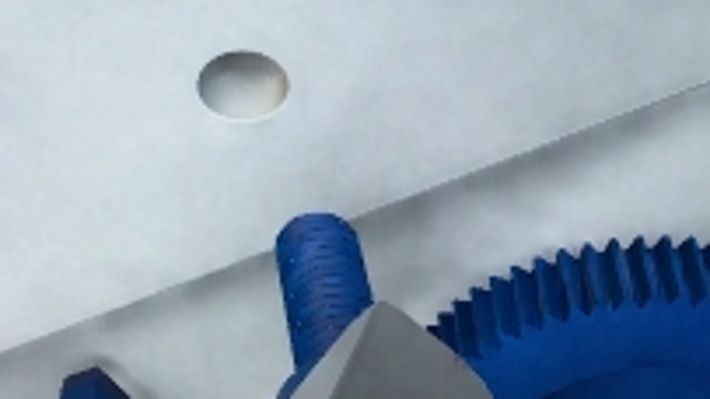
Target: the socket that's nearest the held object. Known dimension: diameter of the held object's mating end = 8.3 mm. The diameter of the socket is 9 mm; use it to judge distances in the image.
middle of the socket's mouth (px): (242,87)
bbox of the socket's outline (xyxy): [198, 52, 287, 121]
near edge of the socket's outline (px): (242,52)
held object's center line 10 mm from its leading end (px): (330,315)
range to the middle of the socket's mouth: 13.1 cm
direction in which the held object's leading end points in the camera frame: [-0.09, -0.64, 0.76]
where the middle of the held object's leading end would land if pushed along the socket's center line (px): (314,151)
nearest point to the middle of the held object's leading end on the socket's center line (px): (239,180)
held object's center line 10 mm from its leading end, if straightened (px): (318,322)

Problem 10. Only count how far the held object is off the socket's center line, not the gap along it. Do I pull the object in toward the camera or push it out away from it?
Pull it in toward the camera, 8.7 mm.

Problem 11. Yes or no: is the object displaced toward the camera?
No

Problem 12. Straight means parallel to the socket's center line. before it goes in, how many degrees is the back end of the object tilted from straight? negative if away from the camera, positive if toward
+6°

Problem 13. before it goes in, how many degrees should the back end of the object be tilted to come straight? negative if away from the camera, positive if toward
-6°
